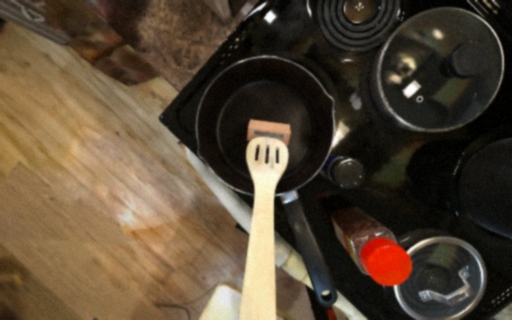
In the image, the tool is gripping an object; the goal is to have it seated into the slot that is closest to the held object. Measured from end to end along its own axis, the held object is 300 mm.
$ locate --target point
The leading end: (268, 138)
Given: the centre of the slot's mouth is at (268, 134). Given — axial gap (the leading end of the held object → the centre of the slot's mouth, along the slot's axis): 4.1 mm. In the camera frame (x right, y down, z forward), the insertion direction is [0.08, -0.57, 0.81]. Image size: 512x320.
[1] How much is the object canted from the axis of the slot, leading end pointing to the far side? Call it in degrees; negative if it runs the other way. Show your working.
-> Leading end at (268, 138)
50 mm back along its center line: (267, 156)
If it were straight, that would be at (267, 156)
The difference has a component of 0.2 px to the far side
At about 0.61 px/mm, that's 0.2 / 0.61 = 0.3 mm
Its tail end leans asin(0.3 / 50) = 0° that way
Final answer: 0
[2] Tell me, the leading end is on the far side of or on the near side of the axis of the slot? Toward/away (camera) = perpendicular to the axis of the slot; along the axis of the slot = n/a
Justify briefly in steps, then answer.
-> Leading end at (268, 138), slot at (268, 134)
Gap along the axis ≈ 4.1 mm
Pushed straight in, it lands at (268, 137)
Its miss has a component of 2.7 px to the far side
Scale that way ≈ 0.57 px/mm
Offset = 2.7 / 0.57 = 4.7 mm
Final answer: far side
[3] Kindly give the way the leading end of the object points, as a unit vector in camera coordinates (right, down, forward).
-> [0.08, -0.58, 0.81]
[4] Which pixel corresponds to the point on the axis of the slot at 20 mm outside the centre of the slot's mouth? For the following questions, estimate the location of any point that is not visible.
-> (268, 141)
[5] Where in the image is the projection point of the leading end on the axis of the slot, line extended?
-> (268, 135)
